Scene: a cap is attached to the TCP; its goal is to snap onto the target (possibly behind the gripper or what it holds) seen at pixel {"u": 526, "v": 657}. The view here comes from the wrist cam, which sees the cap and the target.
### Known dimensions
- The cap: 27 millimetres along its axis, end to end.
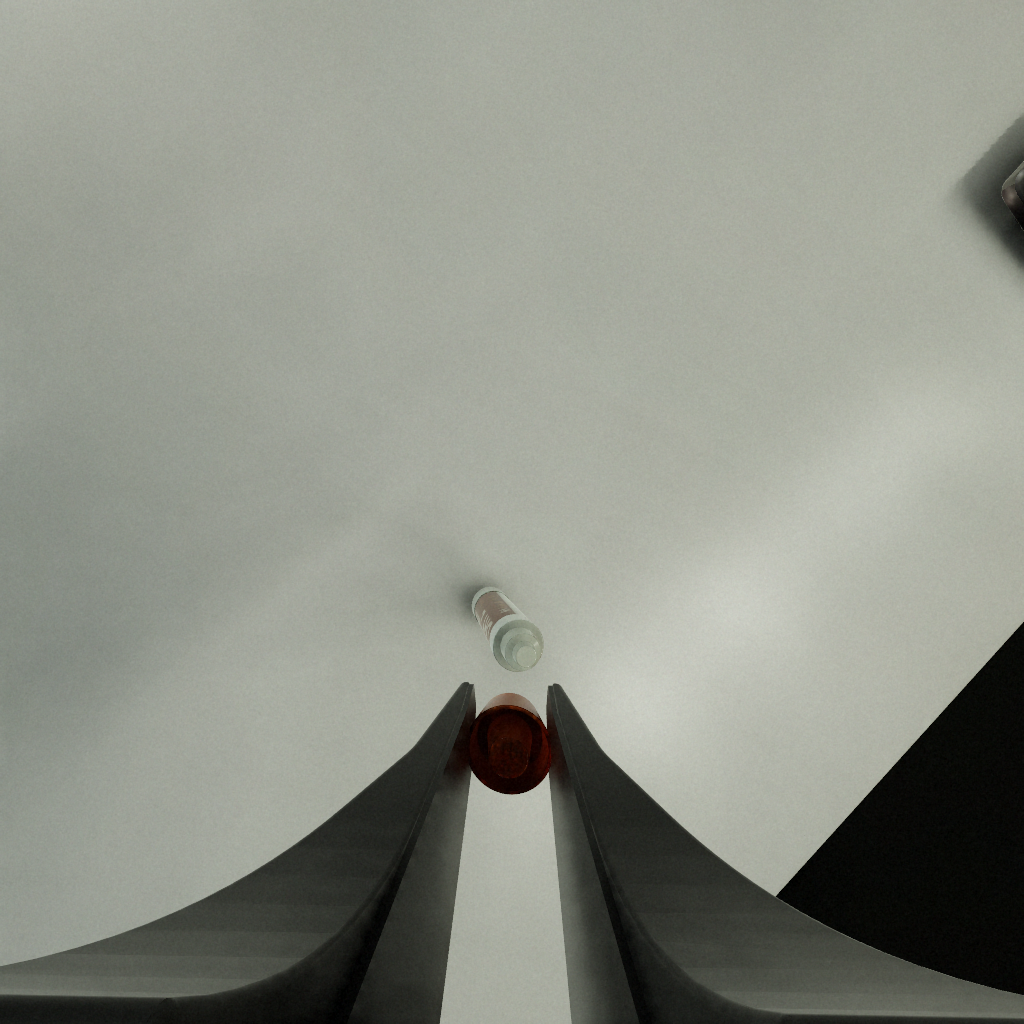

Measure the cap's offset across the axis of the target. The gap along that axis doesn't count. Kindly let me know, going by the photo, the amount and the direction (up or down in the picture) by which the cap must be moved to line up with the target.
Up, 10 mm

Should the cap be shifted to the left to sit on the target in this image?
No

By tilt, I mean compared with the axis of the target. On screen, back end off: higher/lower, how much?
Higher, 3°

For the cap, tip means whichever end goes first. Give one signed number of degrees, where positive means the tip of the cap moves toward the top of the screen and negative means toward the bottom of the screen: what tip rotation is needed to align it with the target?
3

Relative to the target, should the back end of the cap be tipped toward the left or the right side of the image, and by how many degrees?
Toward the right side, 14 degrees
